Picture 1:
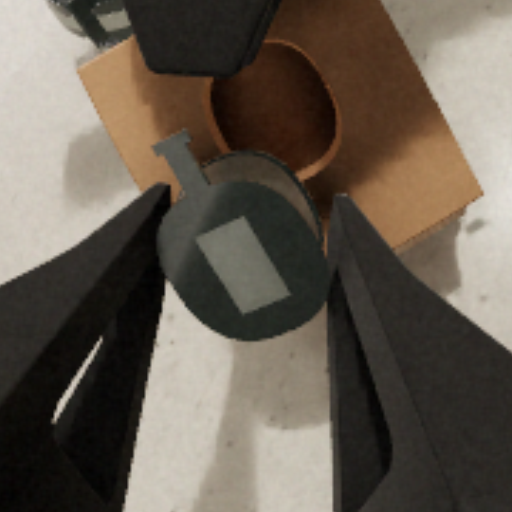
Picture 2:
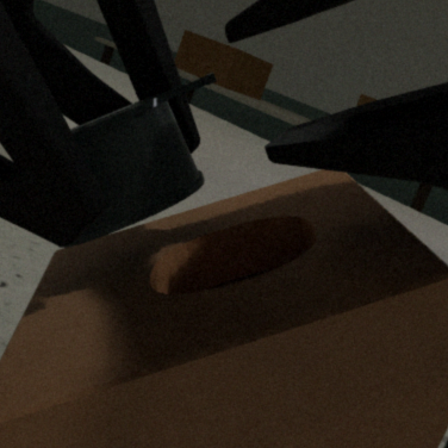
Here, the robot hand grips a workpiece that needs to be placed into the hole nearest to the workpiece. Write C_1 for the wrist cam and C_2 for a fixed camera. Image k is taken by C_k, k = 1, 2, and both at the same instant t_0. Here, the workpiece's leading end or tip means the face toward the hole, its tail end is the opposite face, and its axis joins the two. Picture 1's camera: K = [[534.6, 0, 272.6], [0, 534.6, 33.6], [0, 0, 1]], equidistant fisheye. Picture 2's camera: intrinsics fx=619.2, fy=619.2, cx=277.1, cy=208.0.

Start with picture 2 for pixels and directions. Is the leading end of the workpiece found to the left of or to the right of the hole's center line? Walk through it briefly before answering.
Leading end at [133, 210], hole at [232, 251]
Gap along the axis ≈ 9.9 mm
Pushed straight in, it lands at [148, 251]
Its miss has a component of 79.7 px to the left
Scale that way ≈ 4.85 px/mm
Offset = 79.7 / 4.85 = 16.4 mm
Final answer: left

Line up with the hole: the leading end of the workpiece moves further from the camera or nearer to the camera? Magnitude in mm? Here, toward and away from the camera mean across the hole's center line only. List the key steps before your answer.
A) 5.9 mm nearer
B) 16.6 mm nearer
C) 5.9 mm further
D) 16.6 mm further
Leading end at [133, 210], hole at [232, 251]
Gap along the axis ≈ 9.9 mm
Pushed straight in, it lands at [148, 251]
Its miss has a component of 27.6 px further from the camera
Scale that way ≈ 1.66 px/mm
Offset = 27.6 / 1.66 = 16.6 mm
Final answer: B

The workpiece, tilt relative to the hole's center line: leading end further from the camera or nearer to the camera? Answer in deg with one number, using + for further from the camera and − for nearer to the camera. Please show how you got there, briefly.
If it were straight, the workpiece would be seen about 75° from end-on
It's seen about 80° from end-on
Its tail end leans 80 - 75 = 5° further from the camera, so its leading end points nearer to the camera
Final answer: -5

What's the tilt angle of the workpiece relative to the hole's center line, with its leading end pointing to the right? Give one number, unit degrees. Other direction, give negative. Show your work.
Leading end at [133, 210]
20 mm back along its center line: [91, 123]
If it were straight, that would be at [100, 121]
The difference has a component of 9.9 px to the left
At about 5.01 px/mm, that's 9.9 / 5.01 = 2.0 mm
Its tail end leans asin(2.0 / 20) = 6° that way, so its leading end points to the right
Final answer: 6

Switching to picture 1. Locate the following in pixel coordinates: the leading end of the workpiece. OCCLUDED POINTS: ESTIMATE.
[251, 223]

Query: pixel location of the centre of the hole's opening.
[272, 114]

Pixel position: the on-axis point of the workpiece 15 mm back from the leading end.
[245, 254]

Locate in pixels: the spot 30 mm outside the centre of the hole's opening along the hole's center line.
[268, 128]

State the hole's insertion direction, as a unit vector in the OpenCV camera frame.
[0.02, 0.07, 1.00]

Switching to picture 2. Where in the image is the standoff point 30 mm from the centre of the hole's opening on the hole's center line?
[186, 106]

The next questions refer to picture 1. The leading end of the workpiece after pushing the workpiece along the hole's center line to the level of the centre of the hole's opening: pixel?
[253, 211]

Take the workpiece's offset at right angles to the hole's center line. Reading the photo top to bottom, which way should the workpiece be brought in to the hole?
Toward the top

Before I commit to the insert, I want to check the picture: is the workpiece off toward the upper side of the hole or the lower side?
It's off toward the lower side in the picture.
